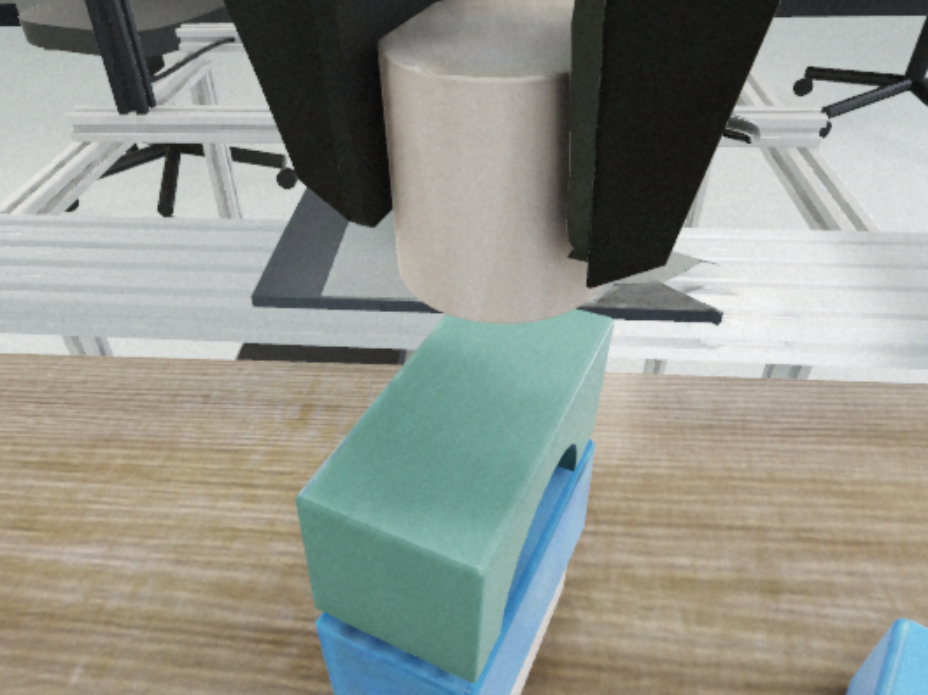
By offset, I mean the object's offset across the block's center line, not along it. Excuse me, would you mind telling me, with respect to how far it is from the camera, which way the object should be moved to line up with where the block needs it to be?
Farther from the camera

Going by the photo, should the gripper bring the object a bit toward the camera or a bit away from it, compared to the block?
A bit away from the camera, 3.3 mm.

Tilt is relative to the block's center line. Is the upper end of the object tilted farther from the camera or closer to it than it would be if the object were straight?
closer

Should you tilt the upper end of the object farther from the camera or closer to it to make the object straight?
farther

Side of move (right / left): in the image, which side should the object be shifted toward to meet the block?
Left

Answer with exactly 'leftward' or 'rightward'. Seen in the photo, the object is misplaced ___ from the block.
rightward

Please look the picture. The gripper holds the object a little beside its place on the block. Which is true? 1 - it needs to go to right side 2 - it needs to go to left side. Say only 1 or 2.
2
